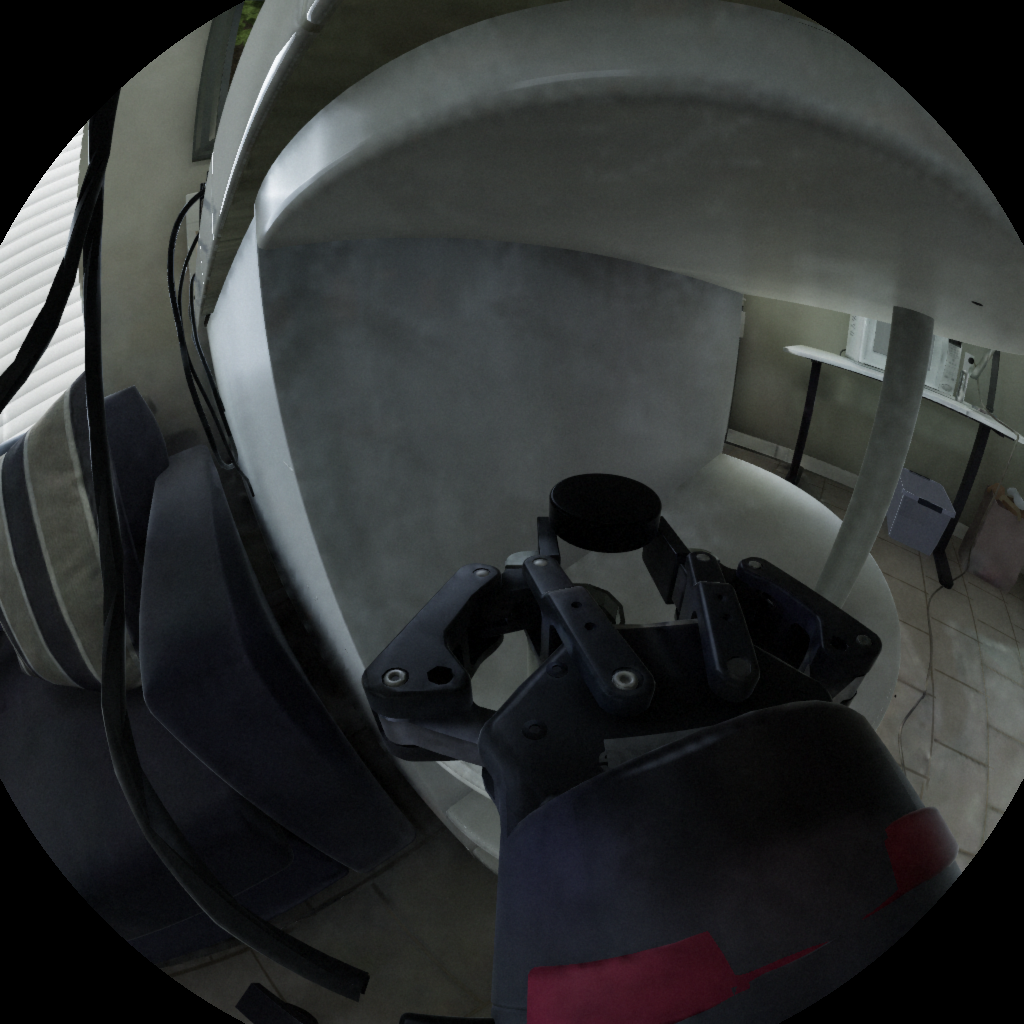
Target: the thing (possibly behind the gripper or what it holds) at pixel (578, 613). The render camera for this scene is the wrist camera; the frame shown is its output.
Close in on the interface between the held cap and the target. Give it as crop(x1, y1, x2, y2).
crop(440, 390, 720, 670)
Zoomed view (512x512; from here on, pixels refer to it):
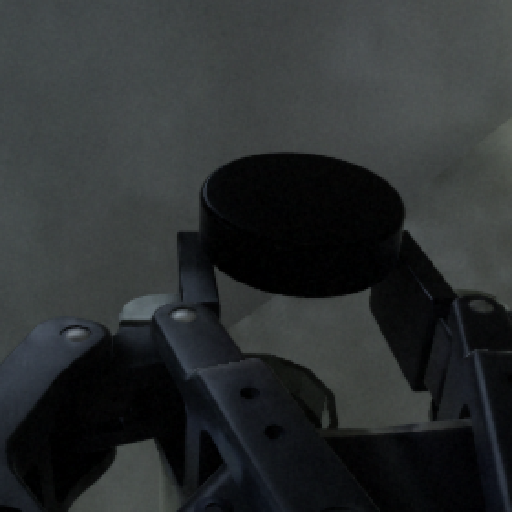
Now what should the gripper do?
Move the held cap 6.0 mm left and 22.0 mm towards the camera. Then push it straight on.
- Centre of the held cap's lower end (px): (299, 240)
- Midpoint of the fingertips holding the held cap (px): (290, 268)
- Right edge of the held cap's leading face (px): (398, 250)
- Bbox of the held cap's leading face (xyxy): [199, 194, 398, 299]
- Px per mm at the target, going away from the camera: 3.1
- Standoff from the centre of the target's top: 31.9 mm
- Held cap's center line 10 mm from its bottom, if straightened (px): (303, 201)
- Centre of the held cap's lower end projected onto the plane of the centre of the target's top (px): (286, 349)
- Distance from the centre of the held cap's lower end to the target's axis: 22.8 mm
